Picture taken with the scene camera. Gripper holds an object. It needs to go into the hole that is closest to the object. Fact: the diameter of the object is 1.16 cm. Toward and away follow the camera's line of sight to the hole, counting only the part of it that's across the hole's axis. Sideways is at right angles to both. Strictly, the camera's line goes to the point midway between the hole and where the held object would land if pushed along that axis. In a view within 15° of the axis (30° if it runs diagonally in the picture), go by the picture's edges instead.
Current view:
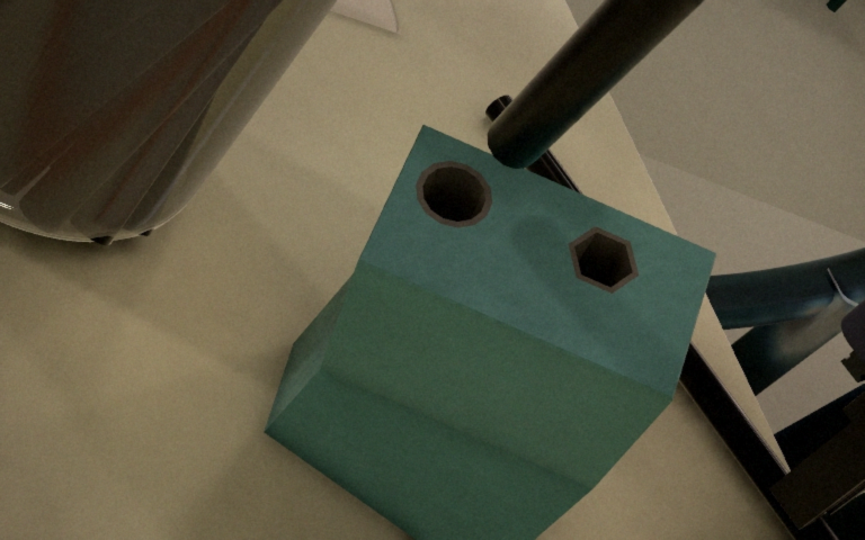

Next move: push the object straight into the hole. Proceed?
No. Swing the object's back end 10° left and 9° away from the camera, pivoting on its leading end. Move the object 6.8 mm left and 4.0 mm toward the camera. Then push it straight in.

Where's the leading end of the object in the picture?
(513, 142)

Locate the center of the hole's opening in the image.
(454, 193)

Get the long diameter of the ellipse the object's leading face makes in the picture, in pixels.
57

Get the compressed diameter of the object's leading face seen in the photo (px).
49

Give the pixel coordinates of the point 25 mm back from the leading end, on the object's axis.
(563, 91)

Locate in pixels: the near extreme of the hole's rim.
(442, 218)

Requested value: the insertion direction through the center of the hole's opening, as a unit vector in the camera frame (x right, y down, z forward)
[-0.21, 0.48, 0.85]

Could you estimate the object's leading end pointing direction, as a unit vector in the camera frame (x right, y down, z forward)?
[-0.31, 0.29, 0.91]

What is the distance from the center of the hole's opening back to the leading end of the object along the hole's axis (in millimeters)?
19.4

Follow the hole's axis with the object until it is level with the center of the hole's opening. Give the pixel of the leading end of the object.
(489, 193)

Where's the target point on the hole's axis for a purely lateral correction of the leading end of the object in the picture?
(476, 142)

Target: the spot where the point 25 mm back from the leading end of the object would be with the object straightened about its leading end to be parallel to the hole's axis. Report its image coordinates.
(549, 66)
